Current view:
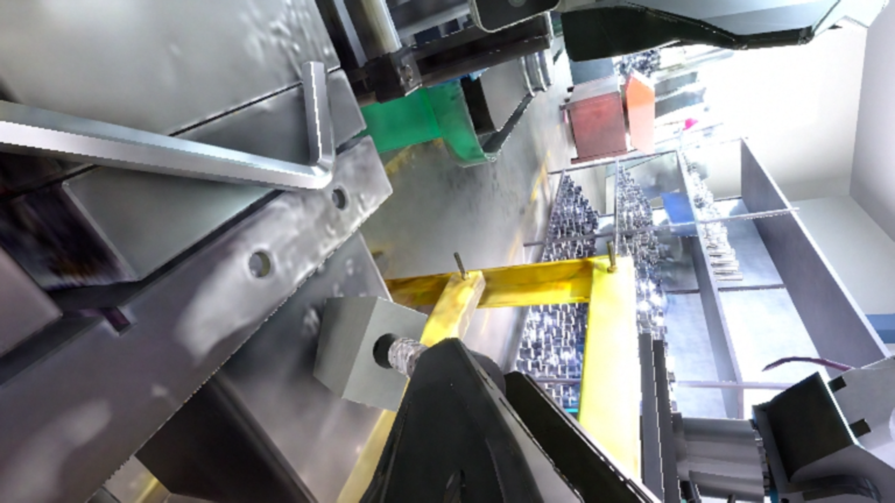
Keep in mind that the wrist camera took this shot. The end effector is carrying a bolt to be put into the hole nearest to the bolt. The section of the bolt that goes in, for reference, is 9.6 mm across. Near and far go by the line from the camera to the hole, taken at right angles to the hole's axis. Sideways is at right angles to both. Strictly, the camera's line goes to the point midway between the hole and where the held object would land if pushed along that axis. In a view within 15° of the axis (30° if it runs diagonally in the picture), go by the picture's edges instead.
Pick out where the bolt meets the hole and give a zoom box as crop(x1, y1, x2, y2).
crop(330, 280, 450, 400)
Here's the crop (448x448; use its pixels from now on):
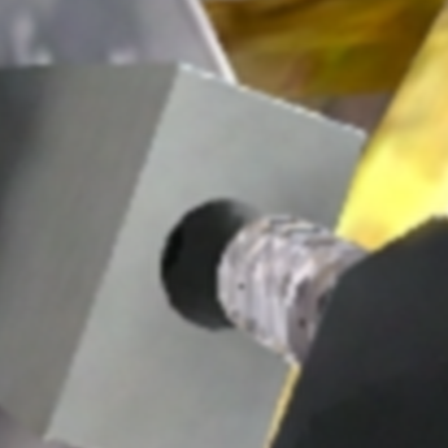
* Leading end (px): (272, 274)
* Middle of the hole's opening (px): (223, 263)
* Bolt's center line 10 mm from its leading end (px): (315, 298)
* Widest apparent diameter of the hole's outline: 134 px
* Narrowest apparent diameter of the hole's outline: 120 px
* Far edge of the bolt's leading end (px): (326, 291)
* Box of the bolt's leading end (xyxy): [214, 214, 329, 335]
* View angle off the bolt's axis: 21°
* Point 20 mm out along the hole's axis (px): (320, 293)
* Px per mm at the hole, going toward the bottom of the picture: 12.4
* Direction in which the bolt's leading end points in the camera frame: [-0.41, 0.04, 0.91]

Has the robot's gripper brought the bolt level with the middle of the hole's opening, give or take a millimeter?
No
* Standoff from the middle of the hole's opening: 5.7 mm
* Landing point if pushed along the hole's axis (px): (247, 267)
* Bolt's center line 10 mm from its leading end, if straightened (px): (322, 289)

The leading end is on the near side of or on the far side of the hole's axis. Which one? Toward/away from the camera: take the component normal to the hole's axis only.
Far side

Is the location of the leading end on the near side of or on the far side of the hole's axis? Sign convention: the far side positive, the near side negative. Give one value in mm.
2.1

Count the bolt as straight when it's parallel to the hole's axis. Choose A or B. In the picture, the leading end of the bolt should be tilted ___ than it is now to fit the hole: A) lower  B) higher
A
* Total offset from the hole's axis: 2.1 mm
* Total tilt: 5°
